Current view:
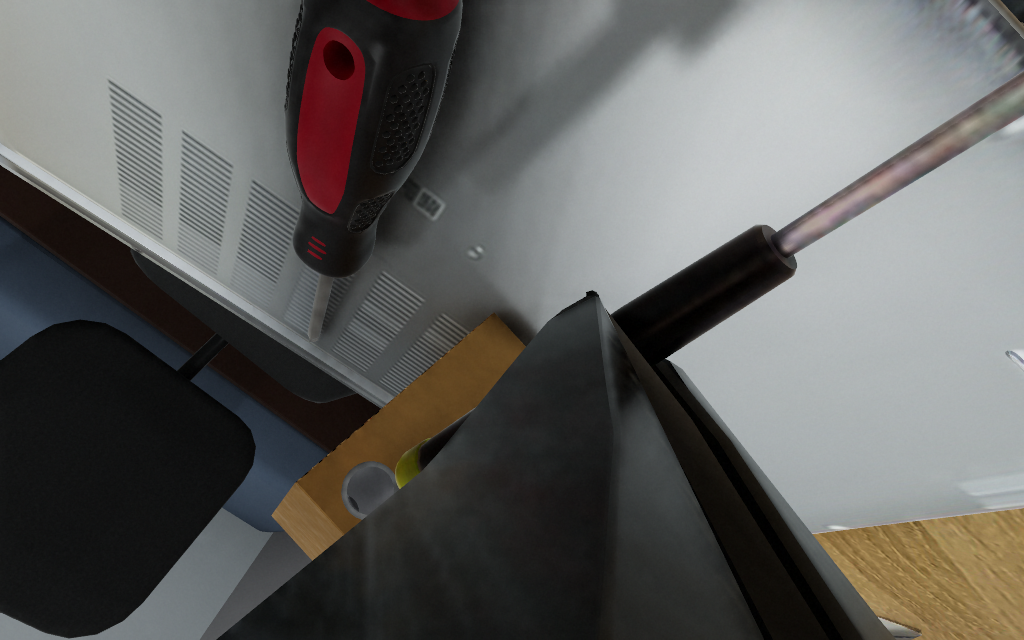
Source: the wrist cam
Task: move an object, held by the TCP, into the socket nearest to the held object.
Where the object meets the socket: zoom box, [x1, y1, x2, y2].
[320, 420, 450, 550]
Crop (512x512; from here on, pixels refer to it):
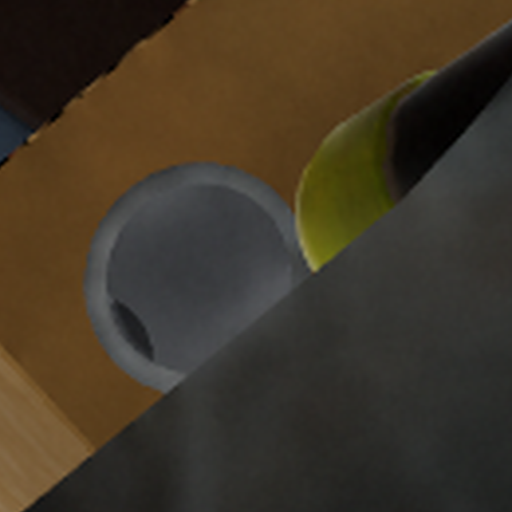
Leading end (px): (369, 223)
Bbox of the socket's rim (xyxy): [105, 183, 291, 373]
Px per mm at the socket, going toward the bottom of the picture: 16.4
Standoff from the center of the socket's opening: 23.6 mm
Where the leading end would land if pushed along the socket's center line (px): (248, 304)
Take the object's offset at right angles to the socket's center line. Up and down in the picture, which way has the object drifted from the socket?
Down
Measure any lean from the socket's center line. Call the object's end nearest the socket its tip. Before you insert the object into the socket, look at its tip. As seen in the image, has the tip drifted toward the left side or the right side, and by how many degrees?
The left side, 7 degrees
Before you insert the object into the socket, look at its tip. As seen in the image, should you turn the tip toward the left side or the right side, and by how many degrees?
The right side, 7 degrees
